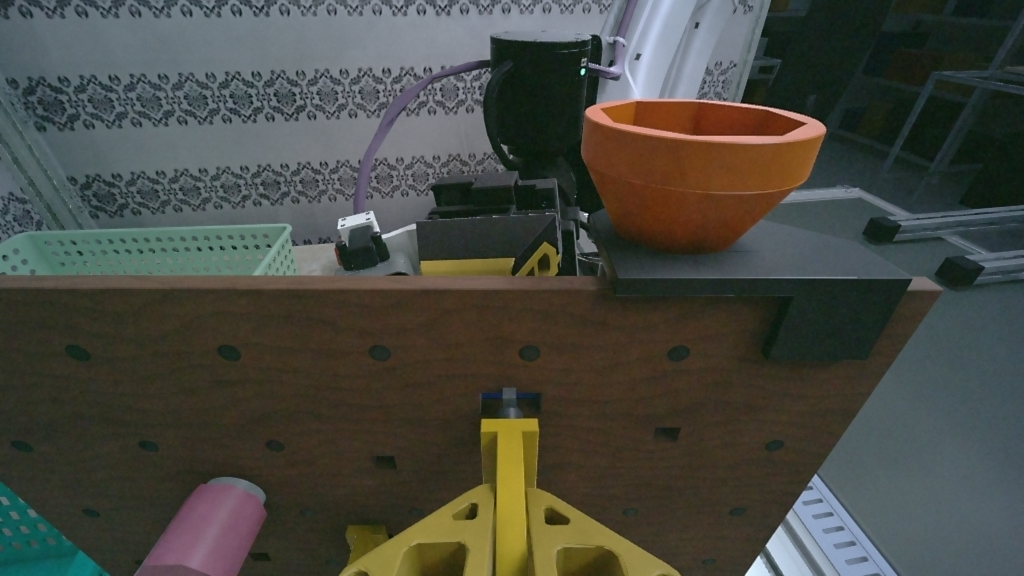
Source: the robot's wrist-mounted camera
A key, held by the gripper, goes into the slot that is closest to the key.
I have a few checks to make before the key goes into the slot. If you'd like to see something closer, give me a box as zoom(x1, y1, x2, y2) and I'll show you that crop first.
zoom(360, 246, 690, 576)
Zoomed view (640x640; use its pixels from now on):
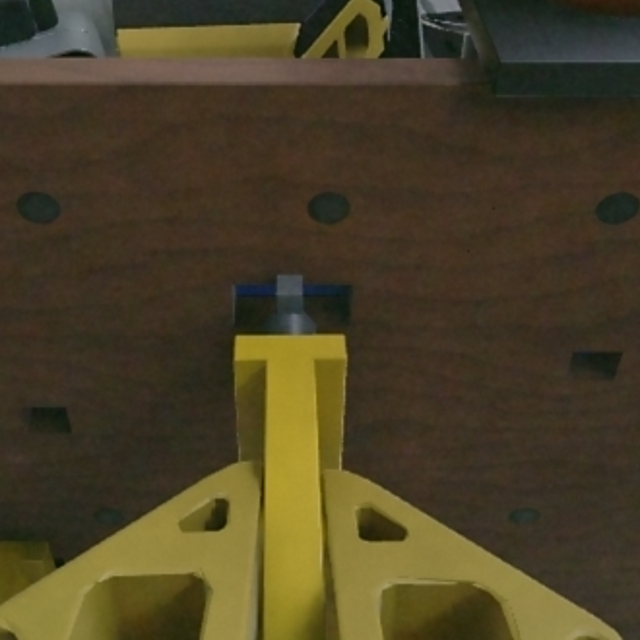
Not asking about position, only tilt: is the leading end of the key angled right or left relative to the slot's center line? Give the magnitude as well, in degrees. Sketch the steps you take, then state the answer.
Leading end at (288, 312)
30 mm back along its center line: (291, 502)
If it were straight, that would be at (288, 509)
The difference has a component of 2.7 px right
At about 8.32 px/mm, that's 2.7 / 8.32 = 0.3 mm
Its rear end leans asin(0.3 / 30) = 1° that way, so its leading end points left
Answer: Left, 1 degree
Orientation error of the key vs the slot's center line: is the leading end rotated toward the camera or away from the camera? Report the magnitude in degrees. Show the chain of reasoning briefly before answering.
If it were straight, the key would be seen about 50° from end-on
It's seen about 47° from end-on
Its rear end leans 50 - 47 = 3° toward the camera, so its leading end points away from the camera
Answer: Away, 3 degrees
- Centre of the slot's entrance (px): (292, 305)
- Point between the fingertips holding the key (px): (291, 501)
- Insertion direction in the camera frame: [-0.01, -0.56, 0.83]
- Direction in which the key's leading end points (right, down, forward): [-0.02, -0.52, 0.85]
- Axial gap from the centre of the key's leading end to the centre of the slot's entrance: 1.1 mm
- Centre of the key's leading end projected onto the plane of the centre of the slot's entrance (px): (288, 306)
